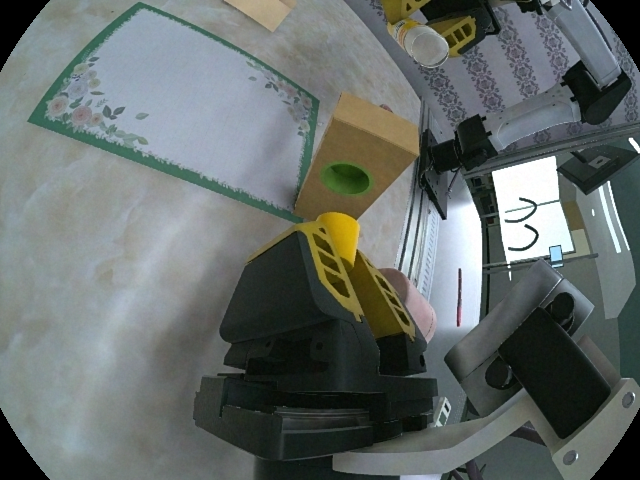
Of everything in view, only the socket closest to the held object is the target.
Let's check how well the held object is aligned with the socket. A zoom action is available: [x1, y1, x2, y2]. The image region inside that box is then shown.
[300, 130, 420, 250]
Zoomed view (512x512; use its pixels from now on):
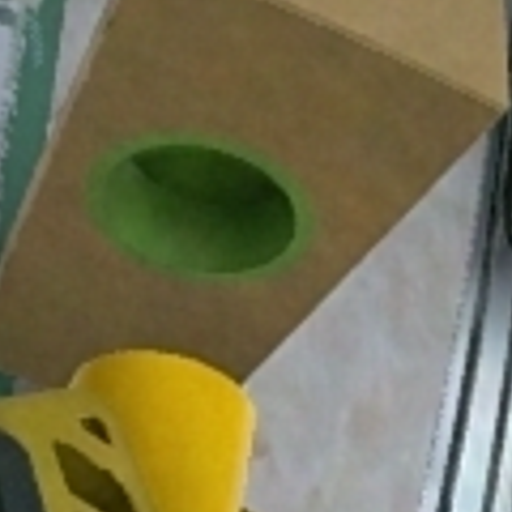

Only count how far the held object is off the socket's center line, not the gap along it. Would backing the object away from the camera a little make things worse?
No

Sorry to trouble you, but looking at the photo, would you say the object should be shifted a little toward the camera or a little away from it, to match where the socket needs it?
away

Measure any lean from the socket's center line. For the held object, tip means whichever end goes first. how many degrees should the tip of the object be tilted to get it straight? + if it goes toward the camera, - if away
+4°

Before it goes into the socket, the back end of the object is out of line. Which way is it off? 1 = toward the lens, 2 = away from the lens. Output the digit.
1
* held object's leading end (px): [162, 406]
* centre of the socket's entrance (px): [197, 213]
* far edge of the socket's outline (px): [185, 269]
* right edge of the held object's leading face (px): [253, 426]
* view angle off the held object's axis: 58 deg
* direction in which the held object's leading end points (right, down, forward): [0.21, -0.86, 0.47]
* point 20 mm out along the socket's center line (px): [174, 319]
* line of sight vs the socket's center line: 51 deg
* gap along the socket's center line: 35.7 mm
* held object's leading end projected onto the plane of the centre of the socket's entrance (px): [206, 204]
